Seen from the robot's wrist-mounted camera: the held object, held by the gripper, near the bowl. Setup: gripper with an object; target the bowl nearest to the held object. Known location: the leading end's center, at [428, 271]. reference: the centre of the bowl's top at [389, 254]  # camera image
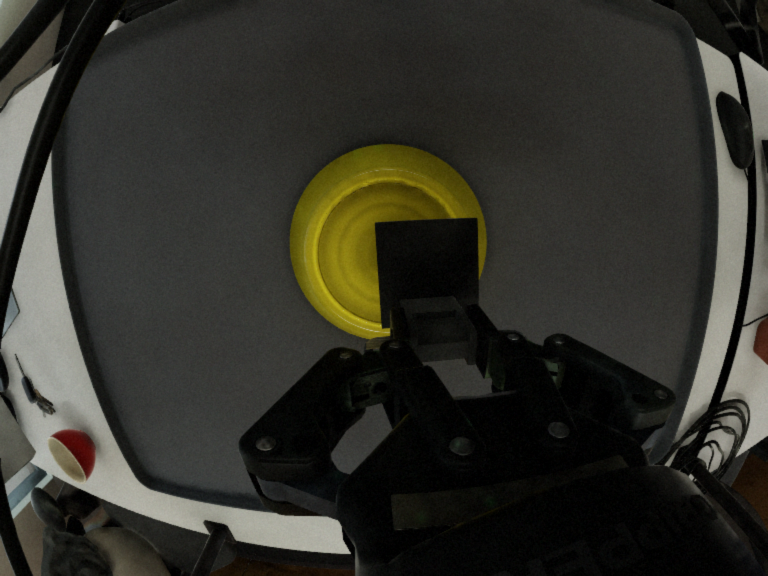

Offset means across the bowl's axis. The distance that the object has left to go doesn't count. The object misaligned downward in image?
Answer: Yes
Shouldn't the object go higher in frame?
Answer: Yes
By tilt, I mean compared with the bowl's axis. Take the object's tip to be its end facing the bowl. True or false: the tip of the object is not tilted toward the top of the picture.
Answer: False
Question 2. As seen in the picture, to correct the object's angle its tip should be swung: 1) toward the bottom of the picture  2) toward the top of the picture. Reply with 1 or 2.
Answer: 1
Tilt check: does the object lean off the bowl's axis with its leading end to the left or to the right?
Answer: left
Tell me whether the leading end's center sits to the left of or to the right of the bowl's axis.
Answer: right
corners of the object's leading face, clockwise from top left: [374, 222], [476, 217], [474, 316], [381, 323]
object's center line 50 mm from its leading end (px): [445, 301]
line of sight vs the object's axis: 17.9 deg
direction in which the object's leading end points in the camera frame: [-0.03, -0.31, 0.95]
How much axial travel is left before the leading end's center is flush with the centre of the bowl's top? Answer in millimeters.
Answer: Hard to tell when looking along the axis: roughly 28 to 53 mm. A look from the side would help.
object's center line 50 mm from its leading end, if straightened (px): [441, 293]
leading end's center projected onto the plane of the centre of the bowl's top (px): [421, 260]
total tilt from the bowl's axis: 4.9 deg
